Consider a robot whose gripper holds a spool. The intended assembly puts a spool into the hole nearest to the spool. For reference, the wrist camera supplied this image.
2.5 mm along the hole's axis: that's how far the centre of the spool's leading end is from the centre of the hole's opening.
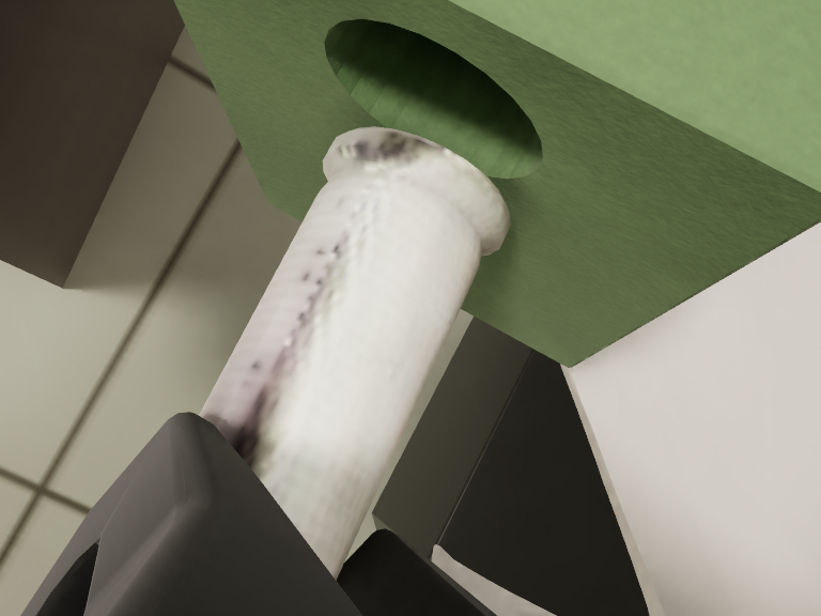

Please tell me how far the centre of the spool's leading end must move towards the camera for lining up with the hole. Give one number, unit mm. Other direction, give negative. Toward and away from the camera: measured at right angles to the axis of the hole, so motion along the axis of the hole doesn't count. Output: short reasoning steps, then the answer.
Leading end at (422, 183), hole at (431, 106)
Gap along the axis ≈ 2.5 mm
Pushed straight in, it lands at (433, 164)
Its miss has a component of 47.9 px away from the camera
Scale that way ≈ 3.61 px/mm
Offset = 47.9 / 3.61 = 13.3 mm
Answer: +13.3
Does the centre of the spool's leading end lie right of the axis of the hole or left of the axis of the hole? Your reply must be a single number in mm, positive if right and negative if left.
+3.2
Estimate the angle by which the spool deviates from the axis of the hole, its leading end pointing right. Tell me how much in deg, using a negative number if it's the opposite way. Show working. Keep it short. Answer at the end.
Leading end at (422, 183)
30 mm back along its center line: (303, 431)
If it were straight, that would be at (282, 421)
The difference has a component of 22.0 px right
At about 9.8 px/mm, that's 22.0 / 9.8 = 2.2 mm
Its back end leans asin(2.2 / 30) = 4° that way, so its leading end points left
Answer: -4
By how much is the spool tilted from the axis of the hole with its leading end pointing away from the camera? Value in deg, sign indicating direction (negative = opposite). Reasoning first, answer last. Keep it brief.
If it were straight, the spool would be seen about 72° from end-on
It's seen about 66° from end-on
Its back end leans 72 - 66 = 6° towards the camera, so its leading end points away from the camera
Answer: +6
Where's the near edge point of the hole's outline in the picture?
(458, 54)
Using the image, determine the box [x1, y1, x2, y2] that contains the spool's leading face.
[334, 121, 514, 235]
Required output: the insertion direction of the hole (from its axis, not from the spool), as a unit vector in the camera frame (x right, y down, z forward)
[0.49, -0.85, 0.18]
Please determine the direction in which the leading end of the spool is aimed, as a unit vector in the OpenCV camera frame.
[0.40, -0.87, 0.28]
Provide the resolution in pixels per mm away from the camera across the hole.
4.3
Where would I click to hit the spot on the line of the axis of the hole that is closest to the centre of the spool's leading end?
(418, 128)
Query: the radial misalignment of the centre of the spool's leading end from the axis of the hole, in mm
13.6 mm
